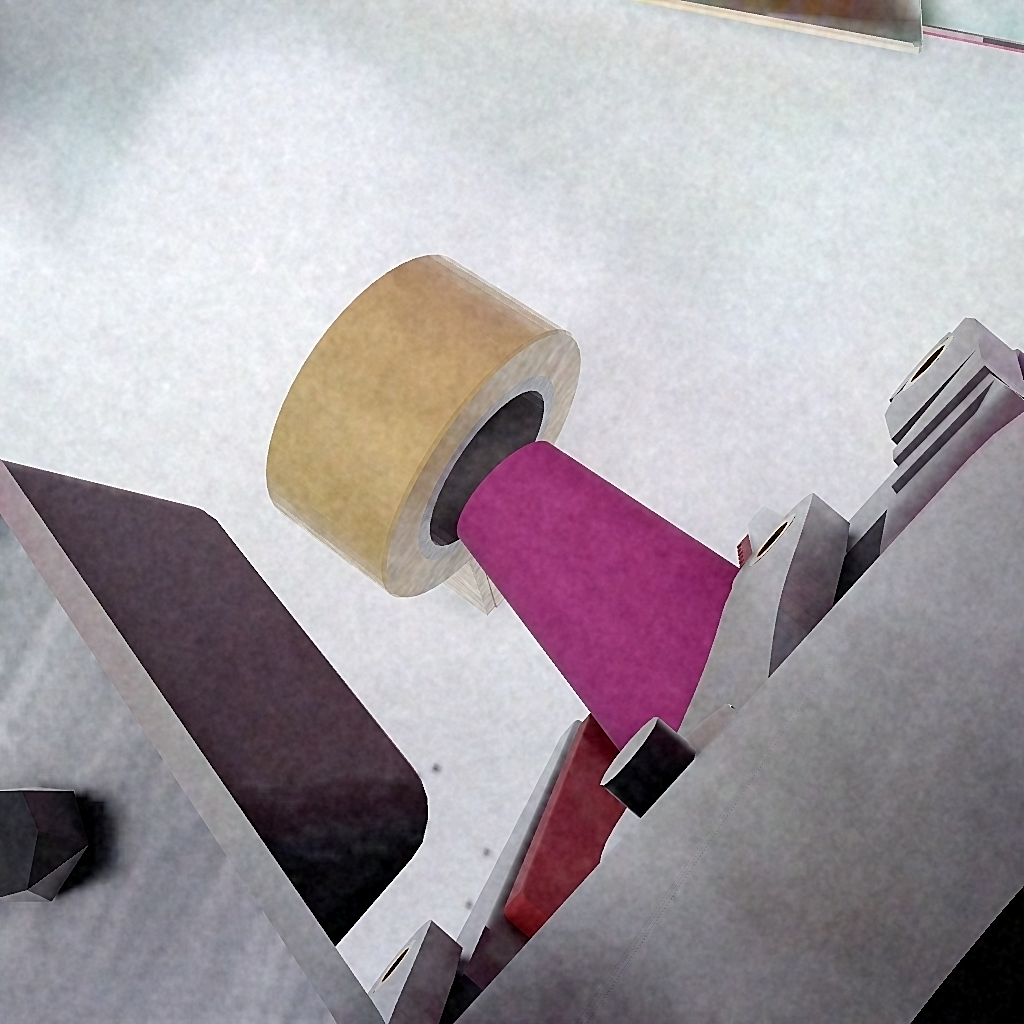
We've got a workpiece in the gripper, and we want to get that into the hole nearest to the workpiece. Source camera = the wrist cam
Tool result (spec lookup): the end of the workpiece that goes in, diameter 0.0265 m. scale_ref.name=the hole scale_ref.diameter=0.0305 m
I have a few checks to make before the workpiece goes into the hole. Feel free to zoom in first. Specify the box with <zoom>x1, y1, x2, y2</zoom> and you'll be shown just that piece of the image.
<zoom>330, 220, 890, 780</zoom>
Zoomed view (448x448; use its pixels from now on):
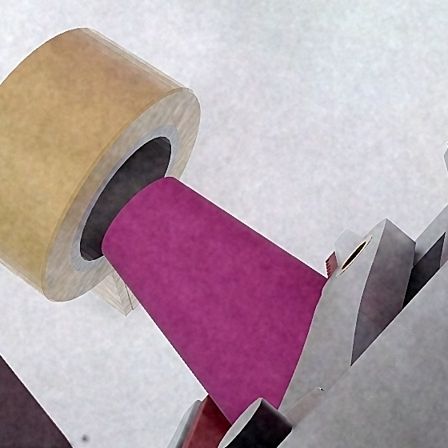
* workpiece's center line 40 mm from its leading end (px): x=285, y=351
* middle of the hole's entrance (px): x=126, y=199
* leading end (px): x=140, y=217
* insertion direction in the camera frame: [-0.79, -0.55, 0.28]
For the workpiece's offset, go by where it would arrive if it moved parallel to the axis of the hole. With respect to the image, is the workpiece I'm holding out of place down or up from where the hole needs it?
down
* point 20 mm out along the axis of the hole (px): x=204, y=252
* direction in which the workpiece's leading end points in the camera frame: [-0.69, -0.64, 0.34]
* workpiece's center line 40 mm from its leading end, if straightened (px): x=304, y=330
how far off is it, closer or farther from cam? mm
closer, 1.8 mm
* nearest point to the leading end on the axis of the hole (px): x=146, y=213
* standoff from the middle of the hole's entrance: 5.1 mm
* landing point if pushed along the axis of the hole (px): x=120, y=203
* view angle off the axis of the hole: 71.5°
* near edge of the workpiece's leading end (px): x=123, y=205
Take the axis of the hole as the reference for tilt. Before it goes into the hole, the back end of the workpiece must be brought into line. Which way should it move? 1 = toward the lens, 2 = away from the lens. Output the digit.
2
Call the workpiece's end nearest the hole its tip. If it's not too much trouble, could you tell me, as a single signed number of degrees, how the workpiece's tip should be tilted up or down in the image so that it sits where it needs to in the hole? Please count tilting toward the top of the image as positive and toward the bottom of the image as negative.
-7.7°
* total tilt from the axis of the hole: 8.5°
